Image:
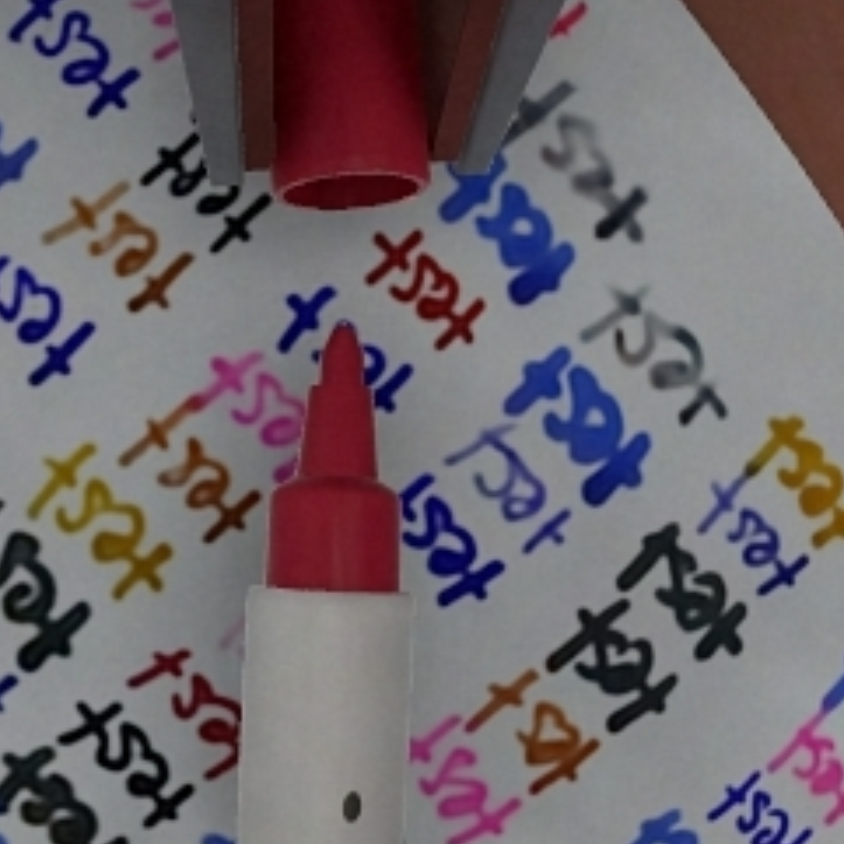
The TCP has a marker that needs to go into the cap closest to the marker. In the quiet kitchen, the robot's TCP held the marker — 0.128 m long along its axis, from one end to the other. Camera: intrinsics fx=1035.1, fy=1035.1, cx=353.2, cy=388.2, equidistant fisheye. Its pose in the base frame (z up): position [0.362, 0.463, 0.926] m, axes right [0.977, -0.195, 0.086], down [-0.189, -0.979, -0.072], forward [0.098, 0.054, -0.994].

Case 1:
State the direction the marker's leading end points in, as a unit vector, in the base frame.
[0.25, 0.97, -0.09]

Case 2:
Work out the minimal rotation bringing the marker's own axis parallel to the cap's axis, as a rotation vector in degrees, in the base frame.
[5, -1, 7]

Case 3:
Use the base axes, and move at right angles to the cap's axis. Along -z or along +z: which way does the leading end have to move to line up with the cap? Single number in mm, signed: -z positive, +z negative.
-2

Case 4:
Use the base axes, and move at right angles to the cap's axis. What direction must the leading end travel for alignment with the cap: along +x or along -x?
+x

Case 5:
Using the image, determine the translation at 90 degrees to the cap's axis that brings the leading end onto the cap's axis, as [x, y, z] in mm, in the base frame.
[1.5, -0.2, 1.7]

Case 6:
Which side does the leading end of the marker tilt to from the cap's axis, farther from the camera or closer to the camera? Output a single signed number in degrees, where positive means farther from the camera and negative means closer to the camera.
+6

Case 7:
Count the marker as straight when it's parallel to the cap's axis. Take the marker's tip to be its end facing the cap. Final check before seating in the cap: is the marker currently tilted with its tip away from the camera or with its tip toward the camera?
It is tilted with its tip 6° away from the camera.
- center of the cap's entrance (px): [351, 192]
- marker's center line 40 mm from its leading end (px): [325, 721]
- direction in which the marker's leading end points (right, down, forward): [0.05, -0.99, 0.16]
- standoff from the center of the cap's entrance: 13 mm
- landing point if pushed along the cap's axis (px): [335, 197]
